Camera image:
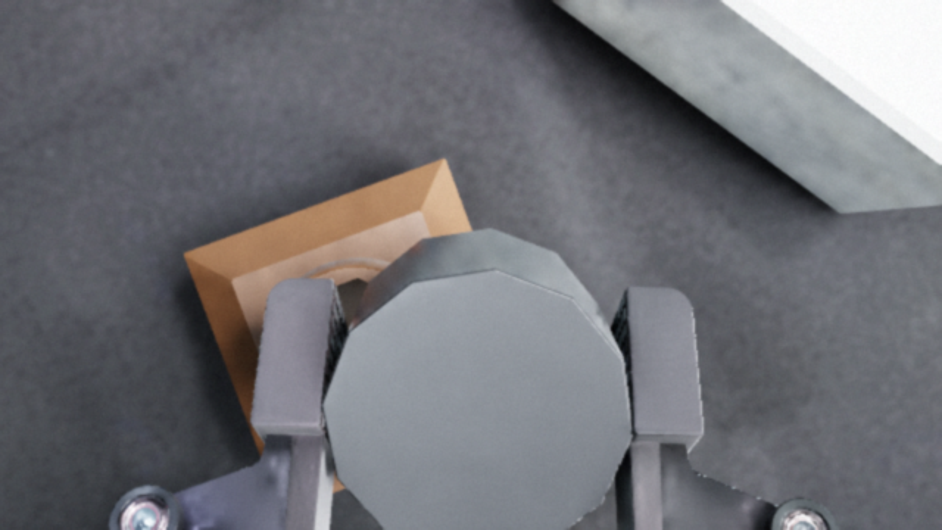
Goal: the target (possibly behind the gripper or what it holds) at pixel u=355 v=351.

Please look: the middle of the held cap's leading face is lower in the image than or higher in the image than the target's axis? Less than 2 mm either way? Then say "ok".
ok
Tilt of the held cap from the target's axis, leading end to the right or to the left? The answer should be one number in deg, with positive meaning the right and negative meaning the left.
3.6
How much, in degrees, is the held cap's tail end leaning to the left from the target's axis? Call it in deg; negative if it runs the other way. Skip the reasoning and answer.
3.6
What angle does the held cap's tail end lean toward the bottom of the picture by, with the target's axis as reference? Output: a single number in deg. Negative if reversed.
12.8
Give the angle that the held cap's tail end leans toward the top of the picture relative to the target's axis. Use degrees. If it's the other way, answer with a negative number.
-12.8
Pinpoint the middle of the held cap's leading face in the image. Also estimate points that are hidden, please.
[476, 355]
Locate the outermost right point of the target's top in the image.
[443, 350]
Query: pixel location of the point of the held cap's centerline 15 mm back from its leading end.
[477, 397]
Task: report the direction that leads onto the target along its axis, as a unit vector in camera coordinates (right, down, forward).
[-0.06, -0.02, 1.00]
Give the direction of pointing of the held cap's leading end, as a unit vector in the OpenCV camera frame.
[0.00, -0.24, 0.97]
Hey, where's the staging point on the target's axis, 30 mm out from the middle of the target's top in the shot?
[339, 381]
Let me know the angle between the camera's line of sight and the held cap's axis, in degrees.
19.3
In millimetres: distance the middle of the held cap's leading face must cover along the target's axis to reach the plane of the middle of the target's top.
Unclear when looking along the axis: about 0 to 10 mm. A look from the side would help.
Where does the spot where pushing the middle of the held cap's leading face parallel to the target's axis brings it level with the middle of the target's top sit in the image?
[473, 350]
